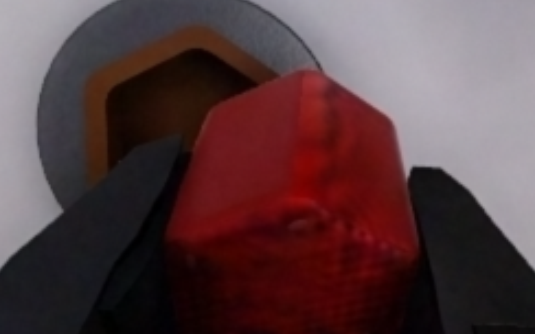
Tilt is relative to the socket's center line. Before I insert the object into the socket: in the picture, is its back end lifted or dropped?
Dropped
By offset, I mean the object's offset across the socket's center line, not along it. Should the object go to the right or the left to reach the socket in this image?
The left
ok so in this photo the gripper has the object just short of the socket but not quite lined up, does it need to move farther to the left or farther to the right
farther to the left
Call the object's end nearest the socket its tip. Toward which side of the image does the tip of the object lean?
Right
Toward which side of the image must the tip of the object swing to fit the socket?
Left
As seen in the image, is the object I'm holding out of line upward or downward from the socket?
downward
